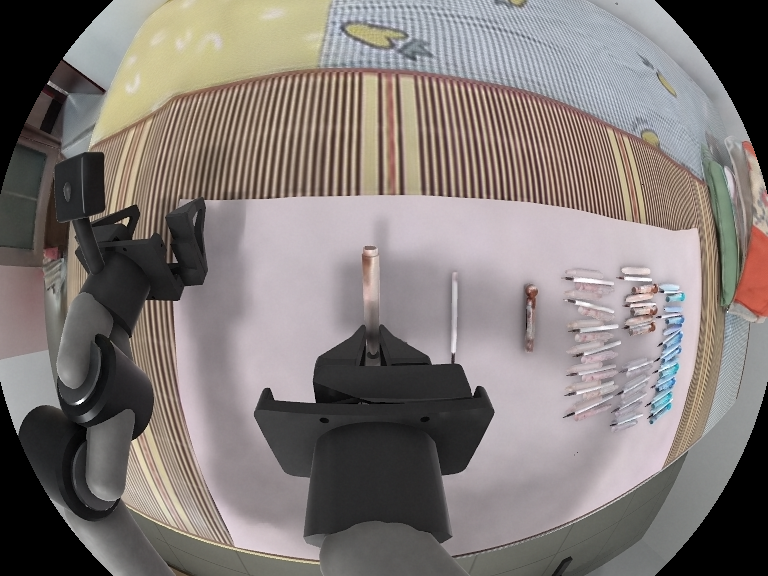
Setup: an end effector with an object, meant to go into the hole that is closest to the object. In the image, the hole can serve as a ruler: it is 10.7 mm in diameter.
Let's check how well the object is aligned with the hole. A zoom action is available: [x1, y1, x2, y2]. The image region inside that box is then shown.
[320, 290, 420, 390]
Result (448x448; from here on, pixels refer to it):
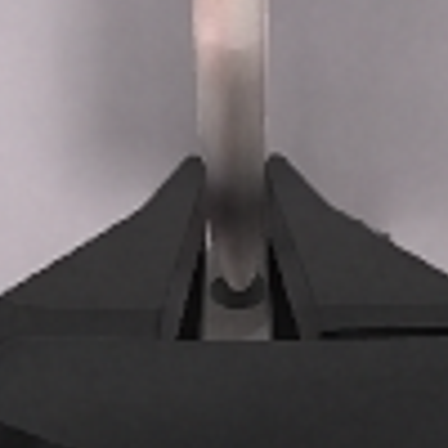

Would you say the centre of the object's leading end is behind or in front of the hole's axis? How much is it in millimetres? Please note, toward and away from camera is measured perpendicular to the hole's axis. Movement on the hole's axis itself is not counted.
In front, 3 mm

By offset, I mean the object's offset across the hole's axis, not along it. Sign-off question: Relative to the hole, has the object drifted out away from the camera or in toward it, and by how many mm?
In toward the camera, 3 mm

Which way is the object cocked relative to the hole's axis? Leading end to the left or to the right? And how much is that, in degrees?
0°

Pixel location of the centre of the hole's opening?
[238, 289]

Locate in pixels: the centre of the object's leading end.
[238, 284]

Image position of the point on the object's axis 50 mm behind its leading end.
[231, 35]

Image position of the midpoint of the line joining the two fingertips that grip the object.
[235, 186]

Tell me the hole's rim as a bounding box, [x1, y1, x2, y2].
[209, 271, 268, 309]

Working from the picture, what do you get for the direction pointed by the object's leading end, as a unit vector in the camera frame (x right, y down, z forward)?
[0.00, 0.89, 0.46]

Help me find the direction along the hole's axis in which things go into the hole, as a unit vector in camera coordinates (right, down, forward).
[0.00, 0.90, 0.44]

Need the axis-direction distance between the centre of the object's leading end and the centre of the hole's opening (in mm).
4 mm

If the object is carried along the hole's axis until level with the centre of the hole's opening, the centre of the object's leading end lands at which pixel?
[239, 299]
